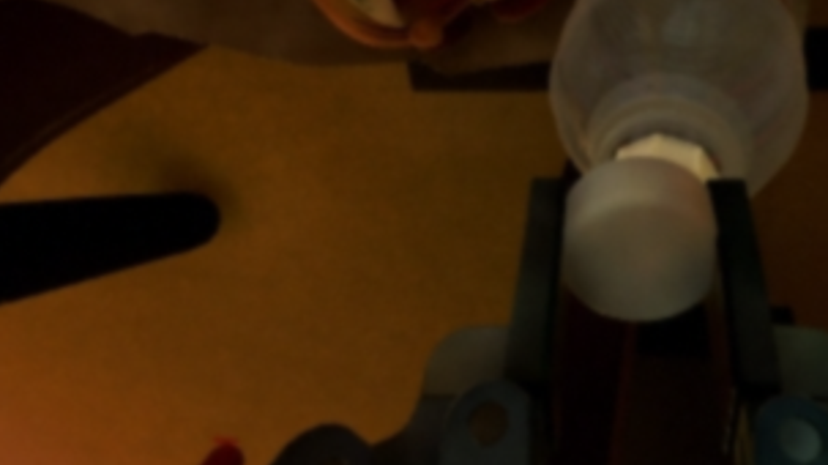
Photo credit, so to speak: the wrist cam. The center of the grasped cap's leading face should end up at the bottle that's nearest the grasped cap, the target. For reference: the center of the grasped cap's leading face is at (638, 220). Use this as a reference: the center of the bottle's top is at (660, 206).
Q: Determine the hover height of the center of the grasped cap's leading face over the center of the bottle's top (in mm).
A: 6 mm

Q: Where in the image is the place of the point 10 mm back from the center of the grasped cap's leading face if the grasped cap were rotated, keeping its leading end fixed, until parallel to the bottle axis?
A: (632, 259)

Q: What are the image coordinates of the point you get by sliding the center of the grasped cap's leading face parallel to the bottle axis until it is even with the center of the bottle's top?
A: (642, 199)

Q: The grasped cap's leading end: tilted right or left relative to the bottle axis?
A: Left

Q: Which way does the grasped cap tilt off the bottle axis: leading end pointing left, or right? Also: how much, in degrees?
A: Left, 8 degrees
